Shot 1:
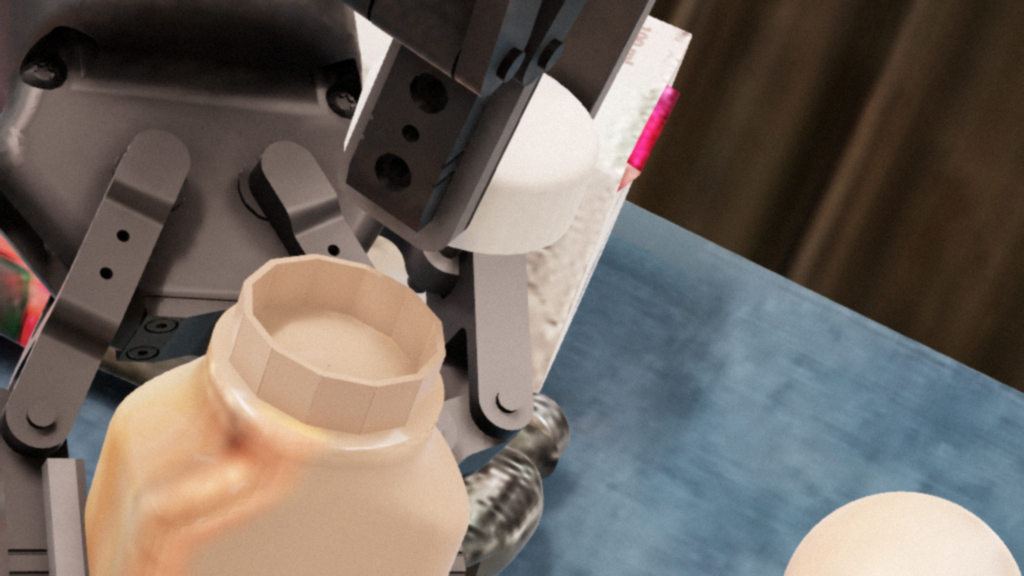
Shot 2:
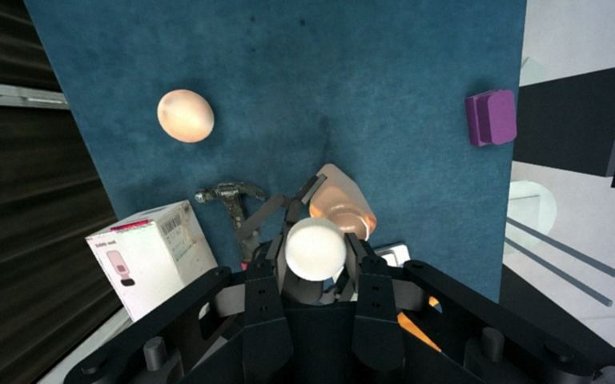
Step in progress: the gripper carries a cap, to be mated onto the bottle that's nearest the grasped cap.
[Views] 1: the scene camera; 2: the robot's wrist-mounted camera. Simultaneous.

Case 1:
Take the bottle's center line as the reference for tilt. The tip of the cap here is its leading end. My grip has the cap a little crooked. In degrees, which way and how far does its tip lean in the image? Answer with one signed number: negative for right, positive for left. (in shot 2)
3°
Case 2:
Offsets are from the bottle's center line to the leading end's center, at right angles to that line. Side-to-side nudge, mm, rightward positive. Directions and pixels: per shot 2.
23.8 mm
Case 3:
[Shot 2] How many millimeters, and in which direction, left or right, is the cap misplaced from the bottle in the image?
23.8 mm, left
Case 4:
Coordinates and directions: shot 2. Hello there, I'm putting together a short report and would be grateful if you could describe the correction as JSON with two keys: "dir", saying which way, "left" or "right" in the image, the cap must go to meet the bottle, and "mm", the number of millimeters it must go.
{"dir": "right", "mm": 23.8}
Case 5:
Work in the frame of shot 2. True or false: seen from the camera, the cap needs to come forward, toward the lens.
False
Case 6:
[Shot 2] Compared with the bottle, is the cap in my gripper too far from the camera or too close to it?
It's too close to the camera.
